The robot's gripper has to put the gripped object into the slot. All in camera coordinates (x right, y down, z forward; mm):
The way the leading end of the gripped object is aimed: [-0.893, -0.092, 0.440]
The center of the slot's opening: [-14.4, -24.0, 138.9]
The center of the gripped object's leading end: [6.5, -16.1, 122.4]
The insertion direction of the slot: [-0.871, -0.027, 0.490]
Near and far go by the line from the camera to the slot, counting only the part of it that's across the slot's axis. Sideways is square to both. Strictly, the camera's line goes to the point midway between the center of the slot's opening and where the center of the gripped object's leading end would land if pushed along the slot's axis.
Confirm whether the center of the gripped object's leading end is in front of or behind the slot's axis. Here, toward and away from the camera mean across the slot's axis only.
in front
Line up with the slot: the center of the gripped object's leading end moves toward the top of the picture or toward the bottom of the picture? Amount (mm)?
6 mm up
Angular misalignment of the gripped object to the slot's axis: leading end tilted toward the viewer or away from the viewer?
toward
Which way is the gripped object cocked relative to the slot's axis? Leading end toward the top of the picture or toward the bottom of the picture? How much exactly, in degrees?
4° up
